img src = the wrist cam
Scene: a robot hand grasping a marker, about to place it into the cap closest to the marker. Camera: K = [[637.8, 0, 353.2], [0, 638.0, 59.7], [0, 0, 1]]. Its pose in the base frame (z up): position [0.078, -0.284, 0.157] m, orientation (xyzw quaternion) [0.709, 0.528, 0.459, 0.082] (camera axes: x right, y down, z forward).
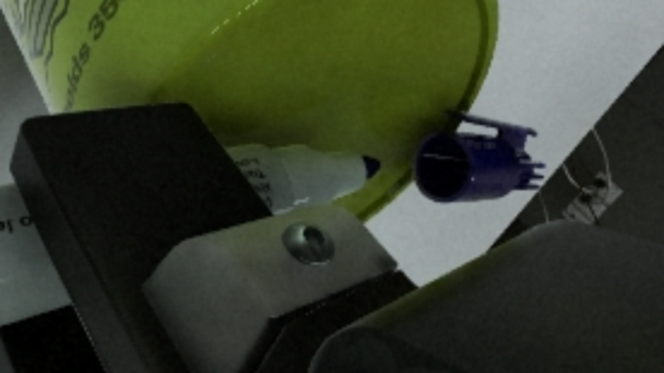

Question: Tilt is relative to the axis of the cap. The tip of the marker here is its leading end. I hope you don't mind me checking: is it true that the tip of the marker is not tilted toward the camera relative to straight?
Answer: No

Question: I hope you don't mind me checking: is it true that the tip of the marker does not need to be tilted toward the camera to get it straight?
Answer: Yes

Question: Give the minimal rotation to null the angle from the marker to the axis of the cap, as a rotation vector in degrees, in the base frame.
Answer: [3, -3, -9]

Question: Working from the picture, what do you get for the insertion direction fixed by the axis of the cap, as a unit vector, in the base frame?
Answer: [0.67, 0.74, 0.01]

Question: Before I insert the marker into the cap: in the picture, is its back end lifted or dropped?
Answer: Dropped

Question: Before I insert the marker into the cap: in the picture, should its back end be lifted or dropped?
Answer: Lifted

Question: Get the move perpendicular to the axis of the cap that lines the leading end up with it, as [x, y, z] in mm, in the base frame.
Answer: [0.2, -0.2, -0.2]
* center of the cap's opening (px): (441, 166)
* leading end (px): (378, 164)
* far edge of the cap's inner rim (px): (415, 165)
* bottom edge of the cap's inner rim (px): (441, 197)
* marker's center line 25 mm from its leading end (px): (276, 188)
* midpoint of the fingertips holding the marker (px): (80, 196)
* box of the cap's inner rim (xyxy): [415, 135, 468, 197]
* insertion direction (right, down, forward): [0.63, 0.14, 0.77]
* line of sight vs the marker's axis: 41°

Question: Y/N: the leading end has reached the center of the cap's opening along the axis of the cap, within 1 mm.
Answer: no
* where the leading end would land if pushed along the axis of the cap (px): (442, 166)
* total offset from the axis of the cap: 0.3 mm
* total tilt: 10°
